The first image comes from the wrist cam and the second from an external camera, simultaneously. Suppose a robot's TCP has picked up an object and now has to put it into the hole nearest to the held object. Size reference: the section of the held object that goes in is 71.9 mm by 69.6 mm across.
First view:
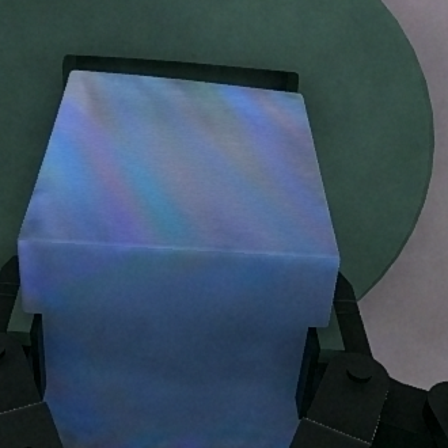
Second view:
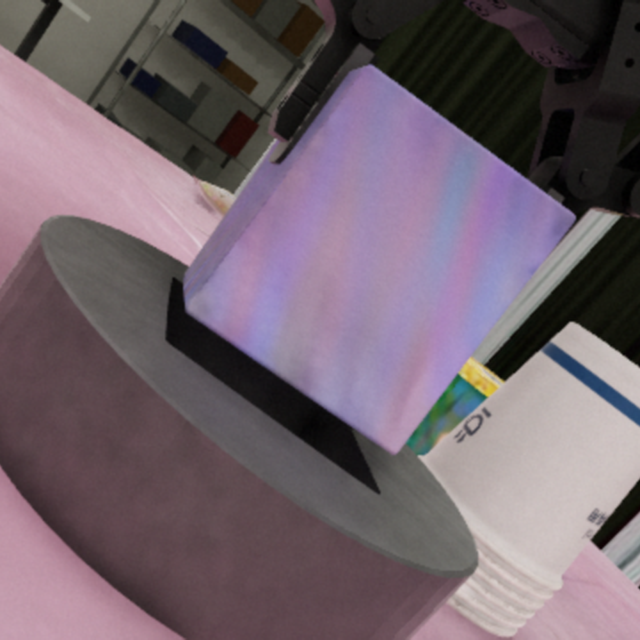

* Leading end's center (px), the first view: (177, 183)
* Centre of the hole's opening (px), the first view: (175, 173)
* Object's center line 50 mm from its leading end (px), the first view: (176, 286)
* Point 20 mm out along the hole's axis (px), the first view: (173, 203)
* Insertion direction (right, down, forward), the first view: [0.10, -0.46, 0.88]
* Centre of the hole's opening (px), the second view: (264, 372)
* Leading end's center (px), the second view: (275, 354)
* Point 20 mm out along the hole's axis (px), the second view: (305, 321)
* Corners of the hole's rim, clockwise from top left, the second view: (172, 276), (339, 396), (381, 496), (158, 338)
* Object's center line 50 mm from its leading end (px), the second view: (375, 216)
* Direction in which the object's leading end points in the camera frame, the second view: [-0.57, 0.81, 0.15]
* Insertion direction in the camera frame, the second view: [-0.59, 0.77, 0.23]
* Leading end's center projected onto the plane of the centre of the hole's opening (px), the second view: (262, 371)
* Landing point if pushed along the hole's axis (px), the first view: (178, 173)

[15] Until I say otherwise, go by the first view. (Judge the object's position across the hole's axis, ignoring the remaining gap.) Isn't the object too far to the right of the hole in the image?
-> Yes

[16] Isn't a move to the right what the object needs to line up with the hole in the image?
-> No

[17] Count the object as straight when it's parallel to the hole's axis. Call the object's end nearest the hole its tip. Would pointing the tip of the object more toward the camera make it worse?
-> Yes

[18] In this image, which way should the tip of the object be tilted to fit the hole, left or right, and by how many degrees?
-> Right, 2 degrees

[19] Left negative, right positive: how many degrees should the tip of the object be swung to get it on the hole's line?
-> 2°

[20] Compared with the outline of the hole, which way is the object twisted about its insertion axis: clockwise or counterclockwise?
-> It's twisted clockwise.

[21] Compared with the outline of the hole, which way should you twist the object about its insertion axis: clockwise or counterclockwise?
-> Twist it counterclockwise.
